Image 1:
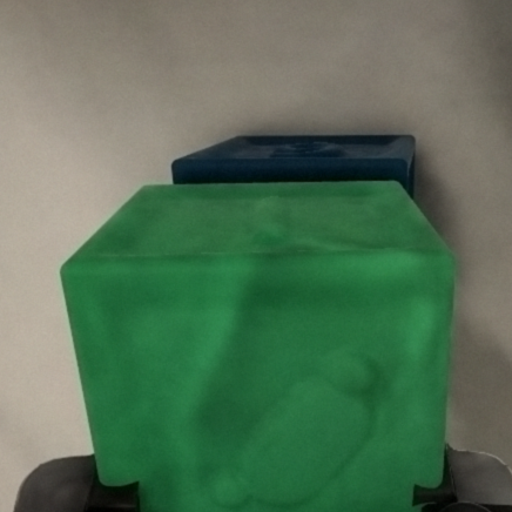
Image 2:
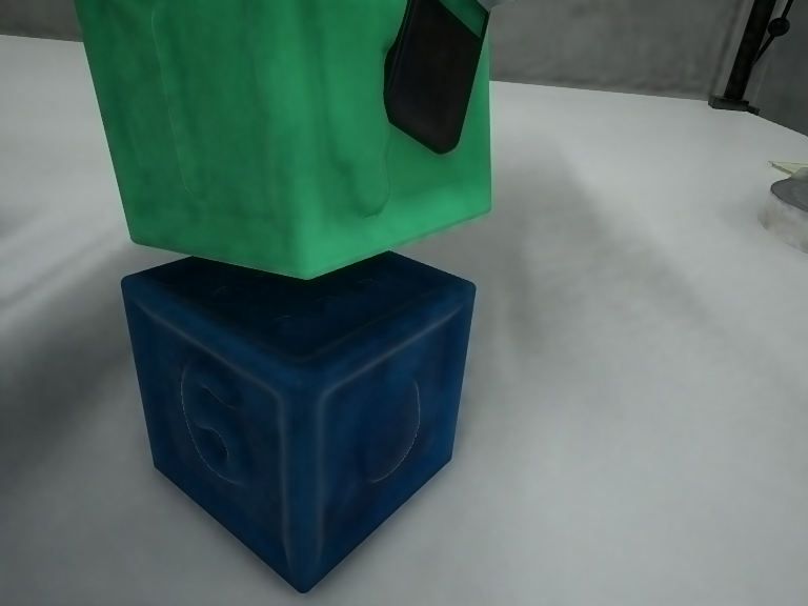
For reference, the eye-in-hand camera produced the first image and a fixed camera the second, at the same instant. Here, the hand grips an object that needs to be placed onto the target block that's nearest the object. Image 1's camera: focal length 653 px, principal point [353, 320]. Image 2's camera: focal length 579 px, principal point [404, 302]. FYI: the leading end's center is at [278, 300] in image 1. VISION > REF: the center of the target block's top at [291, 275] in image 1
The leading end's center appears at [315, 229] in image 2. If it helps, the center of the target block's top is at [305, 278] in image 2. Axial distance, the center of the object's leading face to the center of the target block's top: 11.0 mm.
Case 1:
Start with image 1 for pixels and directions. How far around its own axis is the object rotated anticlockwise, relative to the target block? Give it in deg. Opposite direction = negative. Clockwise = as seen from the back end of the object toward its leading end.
-1
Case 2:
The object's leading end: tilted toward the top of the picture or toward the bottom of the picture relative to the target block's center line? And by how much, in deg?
1° up
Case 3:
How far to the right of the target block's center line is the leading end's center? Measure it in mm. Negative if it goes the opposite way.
-0.6
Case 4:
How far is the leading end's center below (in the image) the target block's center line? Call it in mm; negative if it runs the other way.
2.3
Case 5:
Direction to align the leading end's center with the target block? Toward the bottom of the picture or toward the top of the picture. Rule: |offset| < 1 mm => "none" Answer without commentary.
up
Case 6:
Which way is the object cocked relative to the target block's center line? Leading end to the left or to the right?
left
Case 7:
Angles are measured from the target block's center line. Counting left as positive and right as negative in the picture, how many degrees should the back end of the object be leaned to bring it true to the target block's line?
12°
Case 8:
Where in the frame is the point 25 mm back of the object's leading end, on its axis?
[275, 348]
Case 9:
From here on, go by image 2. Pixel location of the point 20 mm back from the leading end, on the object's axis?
[303, 130]
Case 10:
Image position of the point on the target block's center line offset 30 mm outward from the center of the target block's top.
[305, 138]
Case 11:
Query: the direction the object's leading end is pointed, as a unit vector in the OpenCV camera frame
[0.07, 0.94, 0.34]
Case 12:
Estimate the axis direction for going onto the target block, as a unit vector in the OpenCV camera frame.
[-0.08, 0.88, 0.47]
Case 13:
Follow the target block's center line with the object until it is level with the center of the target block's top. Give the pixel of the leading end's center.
[315, 276]
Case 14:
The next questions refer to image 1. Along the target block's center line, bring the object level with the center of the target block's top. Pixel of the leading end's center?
[289, 284]
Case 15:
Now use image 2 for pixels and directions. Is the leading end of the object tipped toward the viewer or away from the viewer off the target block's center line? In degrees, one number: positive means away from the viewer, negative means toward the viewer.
-9
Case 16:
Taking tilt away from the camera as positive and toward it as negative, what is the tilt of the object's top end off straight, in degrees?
+9°
